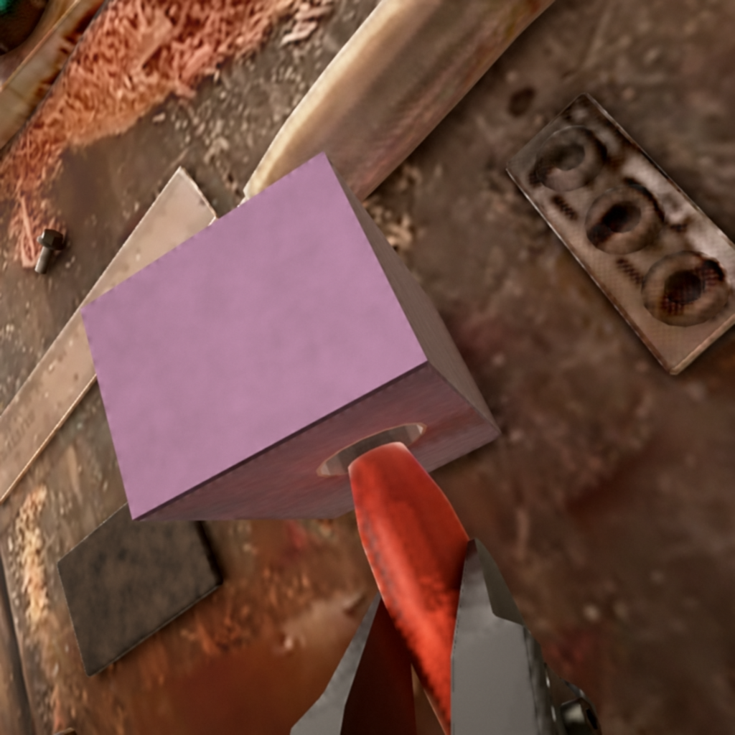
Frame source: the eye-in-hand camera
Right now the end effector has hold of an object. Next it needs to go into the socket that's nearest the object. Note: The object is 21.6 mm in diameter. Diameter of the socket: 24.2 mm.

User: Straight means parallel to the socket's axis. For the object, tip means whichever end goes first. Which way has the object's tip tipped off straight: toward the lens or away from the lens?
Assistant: Away from the lens, by 3.3°.
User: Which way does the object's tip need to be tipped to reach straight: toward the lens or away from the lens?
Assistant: Toward the lens, by 3.3°.
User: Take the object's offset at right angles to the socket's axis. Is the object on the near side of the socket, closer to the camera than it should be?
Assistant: No
